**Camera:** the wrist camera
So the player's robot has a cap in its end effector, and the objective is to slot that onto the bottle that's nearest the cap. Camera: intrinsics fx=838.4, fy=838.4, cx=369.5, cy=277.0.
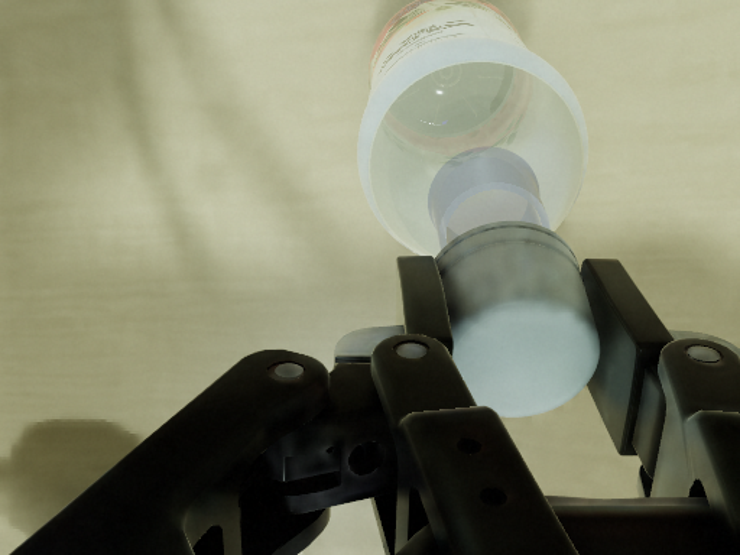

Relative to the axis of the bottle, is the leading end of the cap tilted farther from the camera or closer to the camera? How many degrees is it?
11° closer
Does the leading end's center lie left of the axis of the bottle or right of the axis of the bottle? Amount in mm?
1.5 mm left
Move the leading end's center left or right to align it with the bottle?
Right
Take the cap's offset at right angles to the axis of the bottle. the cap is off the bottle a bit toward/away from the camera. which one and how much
away, 2.9 mm
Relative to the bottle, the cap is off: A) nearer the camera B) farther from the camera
B
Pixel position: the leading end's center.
(501, 283)
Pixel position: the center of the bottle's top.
(494, 235)
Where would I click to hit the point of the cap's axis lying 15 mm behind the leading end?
(511, 330)
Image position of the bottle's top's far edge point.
(508, 284)
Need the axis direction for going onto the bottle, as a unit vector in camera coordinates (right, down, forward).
[0.03, -0.41, 0.91]
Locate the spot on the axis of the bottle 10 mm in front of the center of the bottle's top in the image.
(500, 252)
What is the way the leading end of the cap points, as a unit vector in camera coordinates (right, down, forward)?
[-0.01, -0.59, 0.81]
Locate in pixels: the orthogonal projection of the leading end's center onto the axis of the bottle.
(504, 269)
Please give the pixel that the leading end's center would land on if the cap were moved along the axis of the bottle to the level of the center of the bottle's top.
(491, 248)
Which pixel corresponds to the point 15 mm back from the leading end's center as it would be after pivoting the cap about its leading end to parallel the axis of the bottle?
(510, 317)
